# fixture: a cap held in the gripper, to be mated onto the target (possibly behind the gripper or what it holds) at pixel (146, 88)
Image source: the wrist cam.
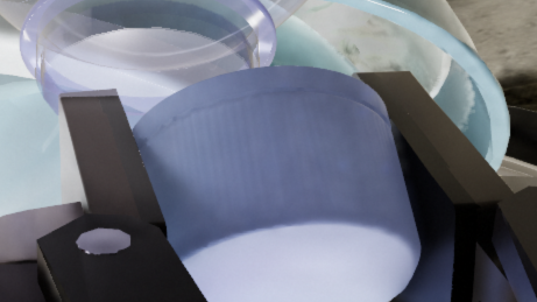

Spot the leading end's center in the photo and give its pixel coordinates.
(254, 138)
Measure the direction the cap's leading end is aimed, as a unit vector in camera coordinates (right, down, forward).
[-0.06, -0.80, 0.60]
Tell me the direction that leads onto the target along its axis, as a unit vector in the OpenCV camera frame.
[0.06, -0.81, 0.58]
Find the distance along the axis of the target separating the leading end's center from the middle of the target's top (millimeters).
6
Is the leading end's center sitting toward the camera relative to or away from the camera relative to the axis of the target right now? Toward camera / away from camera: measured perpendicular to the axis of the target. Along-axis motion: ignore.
away
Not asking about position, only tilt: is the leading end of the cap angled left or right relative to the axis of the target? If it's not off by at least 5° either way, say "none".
left
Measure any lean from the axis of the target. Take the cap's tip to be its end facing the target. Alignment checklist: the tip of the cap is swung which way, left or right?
left
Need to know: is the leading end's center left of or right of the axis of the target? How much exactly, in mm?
12 mm right
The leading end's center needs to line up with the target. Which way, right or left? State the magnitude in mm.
12 mm left
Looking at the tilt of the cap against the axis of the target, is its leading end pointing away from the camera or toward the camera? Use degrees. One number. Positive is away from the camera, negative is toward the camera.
0
